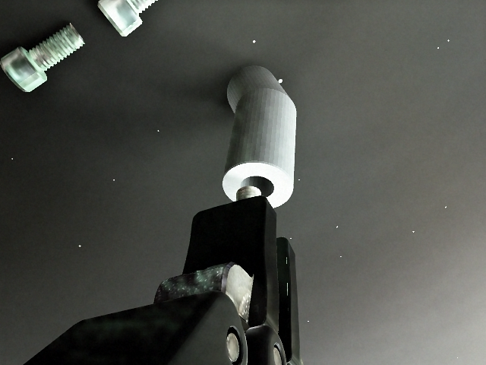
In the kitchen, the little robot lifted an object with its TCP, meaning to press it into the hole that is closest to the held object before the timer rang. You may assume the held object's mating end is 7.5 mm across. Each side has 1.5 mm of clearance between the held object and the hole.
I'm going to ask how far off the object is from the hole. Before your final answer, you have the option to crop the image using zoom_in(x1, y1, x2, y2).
zoom_in(190, 130, 290, 230)
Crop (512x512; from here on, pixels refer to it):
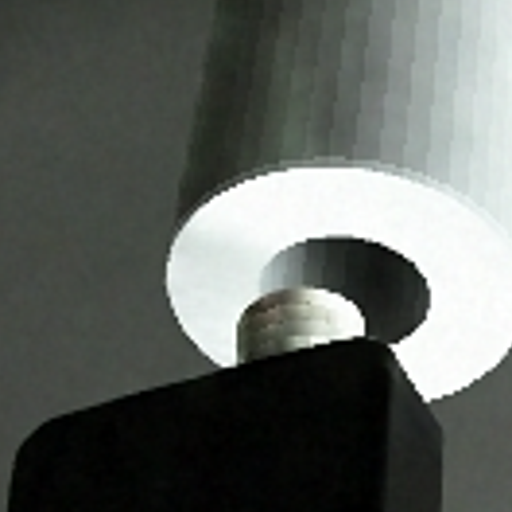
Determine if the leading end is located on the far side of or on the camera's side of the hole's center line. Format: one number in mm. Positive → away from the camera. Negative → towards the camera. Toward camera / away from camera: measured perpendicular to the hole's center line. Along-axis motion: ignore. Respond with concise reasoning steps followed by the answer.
Leading end at [300, 332], hole at [344, 295]
Gap along the axis ≈ 5.0 mm
Pushed straight in, it lands at [308, 269]
Its miss has a component of 21.7 px towards the camera
Scale that way ≈ 11.12 px/mm
Offset = 21.7 / 11.12 = 2.0 mm
Answer: -2.0
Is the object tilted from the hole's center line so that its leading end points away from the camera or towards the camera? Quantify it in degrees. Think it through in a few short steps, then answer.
Leading end at [300, 332]
10 mm back along its center line: [302, 466]
If it were straight, that would be at [282, 469]
The difference has a component of 4.6 px towards the camera
At about 10.95 px/mm, that's 4.6 / 10.95 = 0.4 mm
Its back end leans asin(0.4 / 10) = 2° that way, so its leading end points away from the camera
Answer: away, 2°
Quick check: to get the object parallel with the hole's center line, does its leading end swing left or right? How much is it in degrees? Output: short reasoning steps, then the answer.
Leading end at [300, 332]
10 mm back along its center line: [302, 466]
If it were straight, that would be at [282, 469]
The difference has a component of 19.6 px right
At about 18.07 px/mm, that's 19.6 / 18.07 = 1.1 mm
Its back end leans asin(1.1 / 10) = 6° that way, so its leading end points left
Answer: right, 6°
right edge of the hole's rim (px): [431, 306]
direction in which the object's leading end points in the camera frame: [0.00, -0.72, 0.70]
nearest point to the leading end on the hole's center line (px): [337, 358]
